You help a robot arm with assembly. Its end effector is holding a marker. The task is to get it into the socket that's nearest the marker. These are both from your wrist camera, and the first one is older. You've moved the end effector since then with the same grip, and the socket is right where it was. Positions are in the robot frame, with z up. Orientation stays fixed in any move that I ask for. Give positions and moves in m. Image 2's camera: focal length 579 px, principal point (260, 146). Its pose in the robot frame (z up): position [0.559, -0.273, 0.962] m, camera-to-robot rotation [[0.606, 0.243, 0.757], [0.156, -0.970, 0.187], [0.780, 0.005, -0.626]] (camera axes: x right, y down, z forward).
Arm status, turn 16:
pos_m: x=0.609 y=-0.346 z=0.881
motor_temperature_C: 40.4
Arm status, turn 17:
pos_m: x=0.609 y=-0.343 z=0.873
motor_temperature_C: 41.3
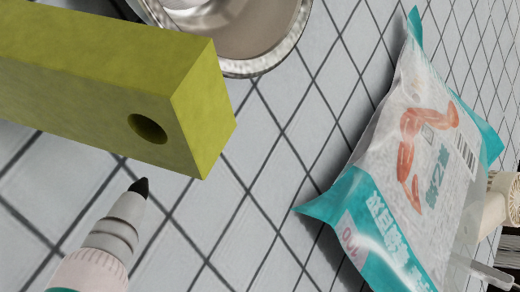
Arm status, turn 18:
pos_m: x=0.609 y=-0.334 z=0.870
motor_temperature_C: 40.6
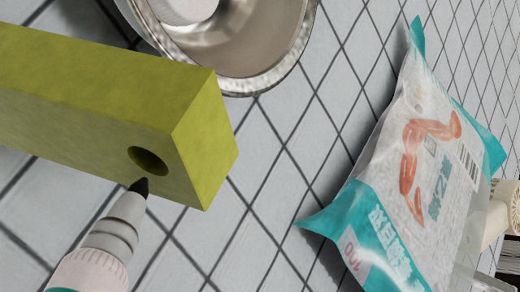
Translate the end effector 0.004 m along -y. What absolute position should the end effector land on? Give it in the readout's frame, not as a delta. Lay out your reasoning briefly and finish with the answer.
Now at x=0.609 y=-0.334 z=0.870
Move by x=0.000 y=-0.004 z=0.000
x: 0.609 + 0.000 = 0.609
y: -0.334 - 0.004 = -0.338
z: 0.870 + 0.000 = 0.870
Answer: x=0.609 y=-0.338 z=0.870

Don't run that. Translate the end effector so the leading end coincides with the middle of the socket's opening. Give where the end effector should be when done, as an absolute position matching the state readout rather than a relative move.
x=0.609 y=-0.329 z=0.870
